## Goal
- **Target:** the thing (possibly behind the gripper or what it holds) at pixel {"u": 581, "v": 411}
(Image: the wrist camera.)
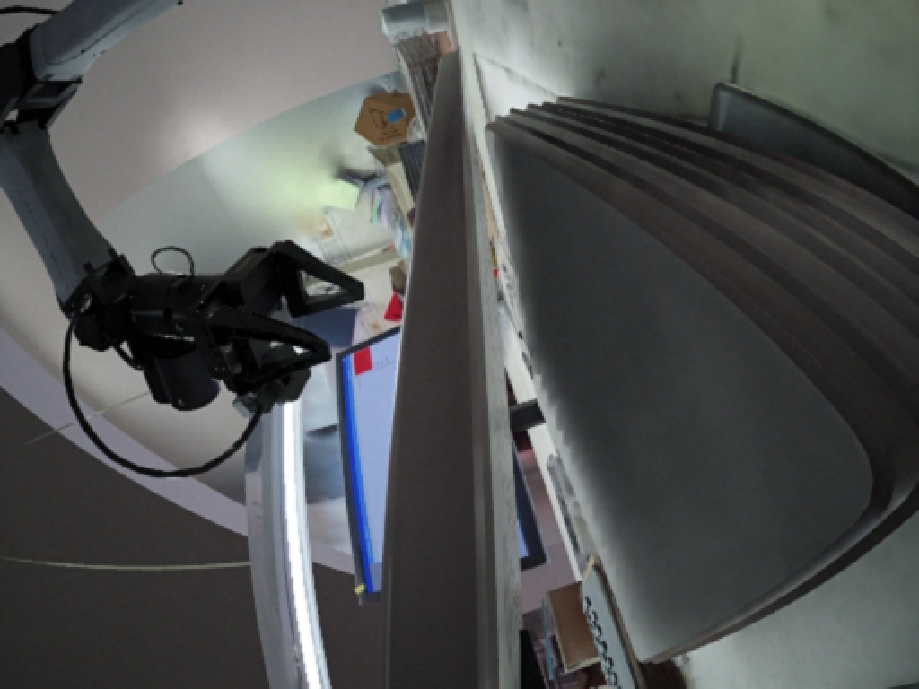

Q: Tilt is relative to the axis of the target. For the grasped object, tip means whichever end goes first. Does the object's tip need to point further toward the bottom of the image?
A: No

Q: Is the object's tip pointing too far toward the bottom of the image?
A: Yes

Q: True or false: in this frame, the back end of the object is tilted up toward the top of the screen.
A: True

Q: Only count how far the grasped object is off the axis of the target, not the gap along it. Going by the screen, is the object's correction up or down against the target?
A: The correction is down on the screen.

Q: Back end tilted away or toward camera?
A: away

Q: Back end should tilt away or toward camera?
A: toward

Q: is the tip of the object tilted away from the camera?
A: no

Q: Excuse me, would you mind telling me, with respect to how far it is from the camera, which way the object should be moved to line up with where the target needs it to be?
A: Farther from the camera

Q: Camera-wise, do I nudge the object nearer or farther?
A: farther
